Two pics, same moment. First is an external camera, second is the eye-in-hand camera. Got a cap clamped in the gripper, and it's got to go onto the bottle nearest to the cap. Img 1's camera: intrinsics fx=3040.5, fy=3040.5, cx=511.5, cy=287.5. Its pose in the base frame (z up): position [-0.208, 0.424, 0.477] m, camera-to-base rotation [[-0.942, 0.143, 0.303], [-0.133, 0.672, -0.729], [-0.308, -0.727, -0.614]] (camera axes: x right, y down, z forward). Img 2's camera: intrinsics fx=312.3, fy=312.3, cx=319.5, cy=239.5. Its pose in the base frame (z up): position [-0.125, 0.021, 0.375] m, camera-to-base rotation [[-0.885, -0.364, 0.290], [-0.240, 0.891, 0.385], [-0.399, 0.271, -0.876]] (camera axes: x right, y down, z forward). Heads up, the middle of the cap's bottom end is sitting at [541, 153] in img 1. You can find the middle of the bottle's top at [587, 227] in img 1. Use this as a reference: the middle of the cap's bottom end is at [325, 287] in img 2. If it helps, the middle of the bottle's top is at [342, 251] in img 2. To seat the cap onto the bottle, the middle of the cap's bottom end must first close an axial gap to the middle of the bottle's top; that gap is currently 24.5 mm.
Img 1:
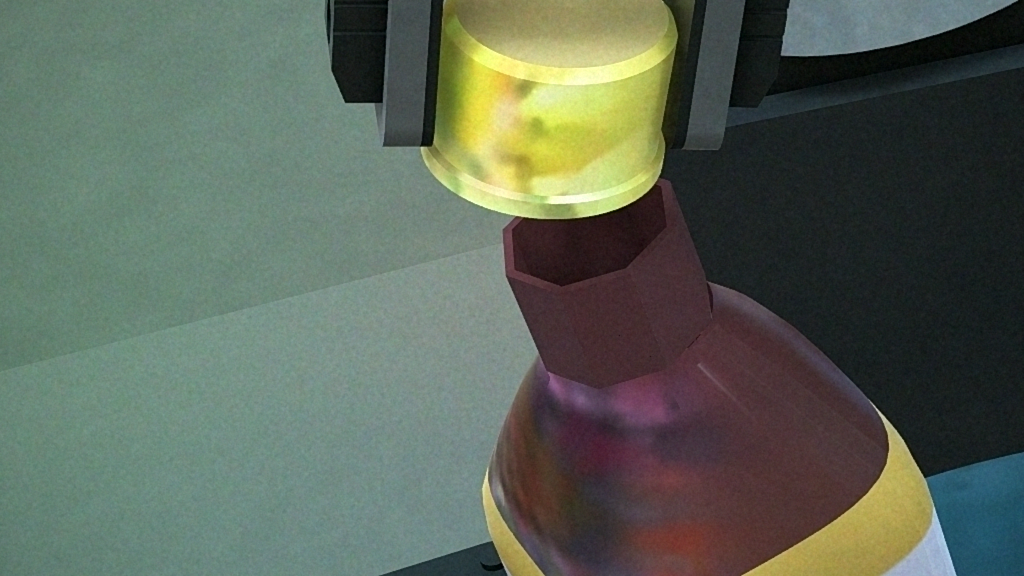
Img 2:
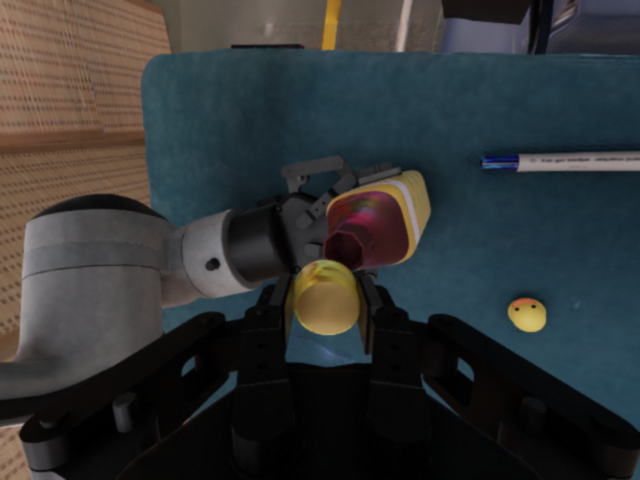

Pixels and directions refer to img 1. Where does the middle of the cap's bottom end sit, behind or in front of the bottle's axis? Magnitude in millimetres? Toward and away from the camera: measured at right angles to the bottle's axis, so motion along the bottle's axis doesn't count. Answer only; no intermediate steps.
In front, 13 mm
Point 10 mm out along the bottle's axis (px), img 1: [567, 175]
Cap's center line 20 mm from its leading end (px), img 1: [556, 29]
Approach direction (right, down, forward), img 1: [0.31, 0.73, 0.61]
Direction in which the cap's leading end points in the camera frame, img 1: [-0.09, 0.80, 0.59]
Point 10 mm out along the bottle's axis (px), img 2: [337, 257]
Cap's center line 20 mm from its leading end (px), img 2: [326, 305]
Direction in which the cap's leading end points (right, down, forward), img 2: [0.00, -0.28, 0.96]
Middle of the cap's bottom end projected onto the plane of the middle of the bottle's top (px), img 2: [340, 271]
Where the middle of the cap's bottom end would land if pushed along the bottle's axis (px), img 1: [593, 283]
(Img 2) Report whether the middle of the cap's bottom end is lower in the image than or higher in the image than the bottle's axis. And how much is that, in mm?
Lower, 13 mm
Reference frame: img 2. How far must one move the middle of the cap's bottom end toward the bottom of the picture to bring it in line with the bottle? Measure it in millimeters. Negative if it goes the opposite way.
-13
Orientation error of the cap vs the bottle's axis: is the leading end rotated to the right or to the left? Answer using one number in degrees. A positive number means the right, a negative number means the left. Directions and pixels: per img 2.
-23
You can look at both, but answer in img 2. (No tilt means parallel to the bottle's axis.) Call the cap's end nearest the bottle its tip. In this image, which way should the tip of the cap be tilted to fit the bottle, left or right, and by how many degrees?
Right, 23 degrees
